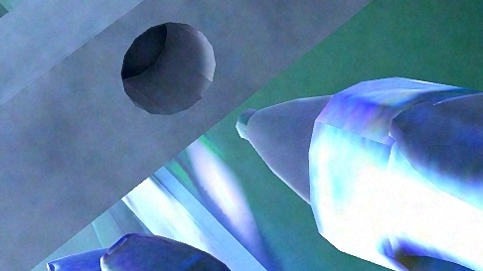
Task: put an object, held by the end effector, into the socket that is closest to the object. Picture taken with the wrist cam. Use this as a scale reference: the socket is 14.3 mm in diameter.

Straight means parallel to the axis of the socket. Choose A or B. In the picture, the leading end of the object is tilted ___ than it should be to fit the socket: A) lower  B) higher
A
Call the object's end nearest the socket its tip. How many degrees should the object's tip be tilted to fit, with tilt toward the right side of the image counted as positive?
6°
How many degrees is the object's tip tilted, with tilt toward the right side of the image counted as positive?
-6°
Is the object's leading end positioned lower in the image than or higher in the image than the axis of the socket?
Lower
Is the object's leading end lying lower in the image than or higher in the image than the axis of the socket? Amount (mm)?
1.6 mm lower
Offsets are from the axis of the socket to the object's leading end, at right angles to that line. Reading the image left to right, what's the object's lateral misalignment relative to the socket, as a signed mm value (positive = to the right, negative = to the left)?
+1.7 mm
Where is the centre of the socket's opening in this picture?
(169, 69)
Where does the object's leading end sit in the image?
(244, 122)
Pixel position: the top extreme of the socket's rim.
(164, 22)
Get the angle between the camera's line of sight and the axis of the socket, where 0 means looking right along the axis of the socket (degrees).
26
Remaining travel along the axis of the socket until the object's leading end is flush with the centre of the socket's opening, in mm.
23.7 mm
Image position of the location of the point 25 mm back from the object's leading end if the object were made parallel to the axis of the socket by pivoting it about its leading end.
(327, 181)
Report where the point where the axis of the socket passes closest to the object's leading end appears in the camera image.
(232, 114)
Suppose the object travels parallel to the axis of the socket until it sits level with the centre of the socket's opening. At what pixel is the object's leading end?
(180, 76)
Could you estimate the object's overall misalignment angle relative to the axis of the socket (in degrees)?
9
